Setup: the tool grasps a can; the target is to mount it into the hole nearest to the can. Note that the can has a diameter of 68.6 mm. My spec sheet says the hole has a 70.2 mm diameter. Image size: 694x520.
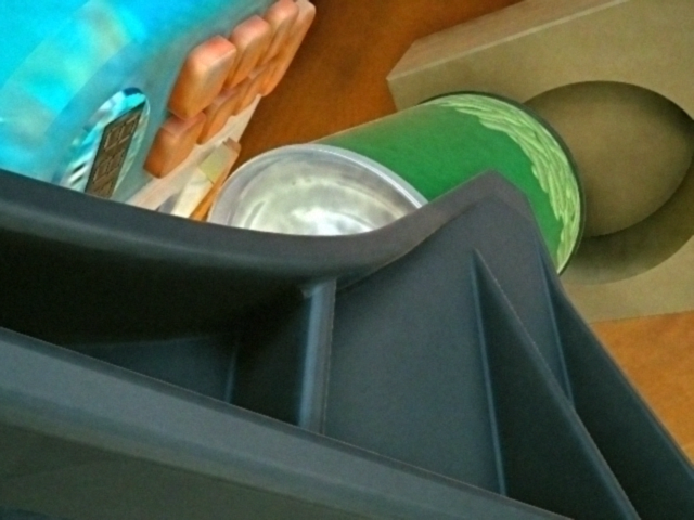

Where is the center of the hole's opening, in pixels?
(584, 192)

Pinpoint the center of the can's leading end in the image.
(469, 204)

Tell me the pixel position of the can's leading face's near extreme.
(481, 90)

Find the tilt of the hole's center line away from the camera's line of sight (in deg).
27°

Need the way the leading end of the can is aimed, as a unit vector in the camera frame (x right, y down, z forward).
[0.54, -0.35, 0.77]

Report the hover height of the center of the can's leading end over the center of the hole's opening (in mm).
14.1 mm

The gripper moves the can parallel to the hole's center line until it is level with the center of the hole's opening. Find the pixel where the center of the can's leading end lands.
(474, 184)

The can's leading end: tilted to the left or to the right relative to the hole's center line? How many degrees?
right, 15°

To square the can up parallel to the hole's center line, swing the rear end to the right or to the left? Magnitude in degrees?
right, 15°

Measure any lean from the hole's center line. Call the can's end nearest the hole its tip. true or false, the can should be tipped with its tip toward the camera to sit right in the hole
true

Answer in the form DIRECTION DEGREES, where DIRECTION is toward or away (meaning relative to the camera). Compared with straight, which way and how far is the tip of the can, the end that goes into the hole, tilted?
away 10
